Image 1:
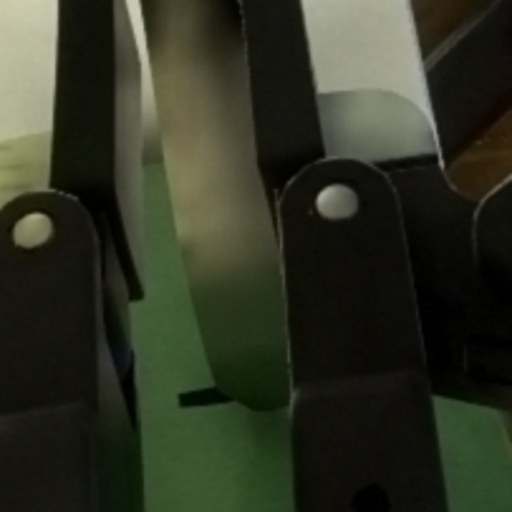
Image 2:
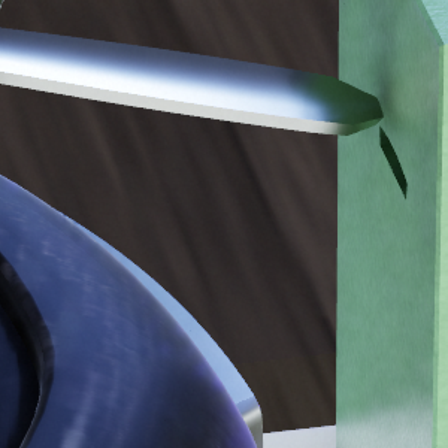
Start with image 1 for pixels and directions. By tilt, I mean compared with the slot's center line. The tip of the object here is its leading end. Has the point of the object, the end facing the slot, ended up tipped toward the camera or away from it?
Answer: Away from it

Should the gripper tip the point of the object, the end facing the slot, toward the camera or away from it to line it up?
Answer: Toward the camera

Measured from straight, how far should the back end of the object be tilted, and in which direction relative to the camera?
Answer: 15°, away from the camera

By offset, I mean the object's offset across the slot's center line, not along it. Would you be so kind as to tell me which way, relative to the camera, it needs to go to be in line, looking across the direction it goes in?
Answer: Away from the camera

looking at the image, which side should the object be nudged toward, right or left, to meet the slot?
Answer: left
